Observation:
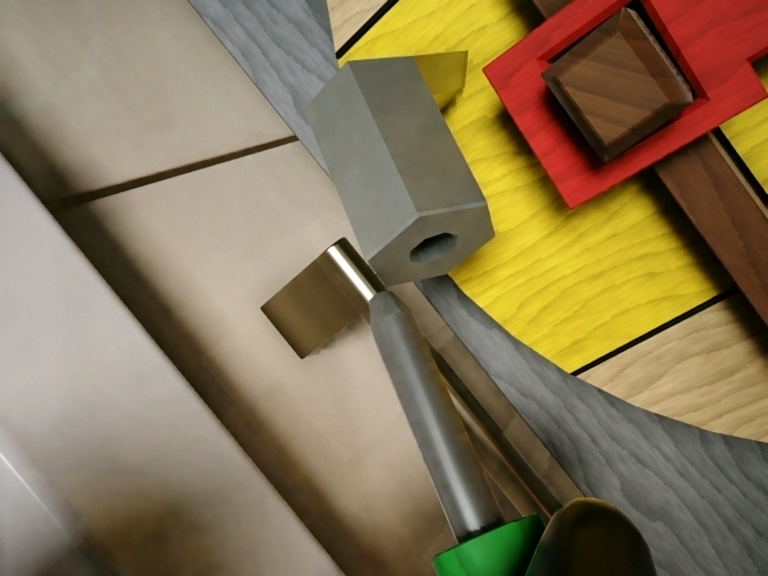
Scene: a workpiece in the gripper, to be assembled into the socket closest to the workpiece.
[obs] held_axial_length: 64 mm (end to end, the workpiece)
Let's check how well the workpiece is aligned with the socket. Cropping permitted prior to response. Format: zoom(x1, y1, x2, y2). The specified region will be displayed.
zoom(230, 150, 560, 480)
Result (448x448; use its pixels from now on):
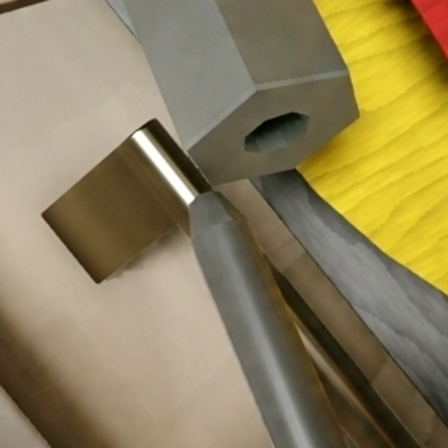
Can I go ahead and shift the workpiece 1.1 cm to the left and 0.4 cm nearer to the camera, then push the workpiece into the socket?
Not yet. That move goes the wrong way. Move the workpiece 1.1 cm to the right and 0.4 cm nearer to the camera. Then guide it straight in.
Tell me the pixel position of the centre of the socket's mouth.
(276, 133)
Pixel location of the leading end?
(203, 198)
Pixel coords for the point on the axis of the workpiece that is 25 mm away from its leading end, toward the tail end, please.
(289, 398)
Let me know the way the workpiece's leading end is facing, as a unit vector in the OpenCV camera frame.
[-0.36, -0.84, 0.41]
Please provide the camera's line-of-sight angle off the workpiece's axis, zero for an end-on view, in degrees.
67 degrees
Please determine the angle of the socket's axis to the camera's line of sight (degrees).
64 degrees
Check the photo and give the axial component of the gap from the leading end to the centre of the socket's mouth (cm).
0.2 cm
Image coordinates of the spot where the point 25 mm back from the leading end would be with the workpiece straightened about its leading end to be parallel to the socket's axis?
(286, 399)
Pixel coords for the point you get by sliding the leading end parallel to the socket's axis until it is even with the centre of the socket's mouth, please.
(198, 184)
